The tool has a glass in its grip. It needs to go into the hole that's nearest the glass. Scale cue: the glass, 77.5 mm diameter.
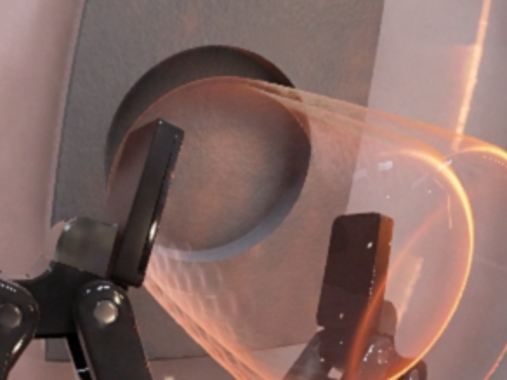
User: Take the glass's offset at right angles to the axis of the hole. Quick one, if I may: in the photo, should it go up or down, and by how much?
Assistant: Up, 8.6 mm

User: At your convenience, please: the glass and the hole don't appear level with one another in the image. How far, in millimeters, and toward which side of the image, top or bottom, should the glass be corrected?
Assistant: Toward the top, 8.6 mm

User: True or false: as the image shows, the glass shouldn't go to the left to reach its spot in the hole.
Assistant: True

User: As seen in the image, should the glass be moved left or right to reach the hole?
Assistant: Right

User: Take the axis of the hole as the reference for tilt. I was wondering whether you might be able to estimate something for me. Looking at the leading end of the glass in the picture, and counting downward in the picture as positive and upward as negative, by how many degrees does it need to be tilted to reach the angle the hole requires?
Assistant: -2°

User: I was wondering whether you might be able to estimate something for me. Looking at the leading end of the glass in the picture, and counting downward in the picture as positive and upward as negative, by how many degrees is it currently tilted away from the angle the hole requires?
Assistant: +2°

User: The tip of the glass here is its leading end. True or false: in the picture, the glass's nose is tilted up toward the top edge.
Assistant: False
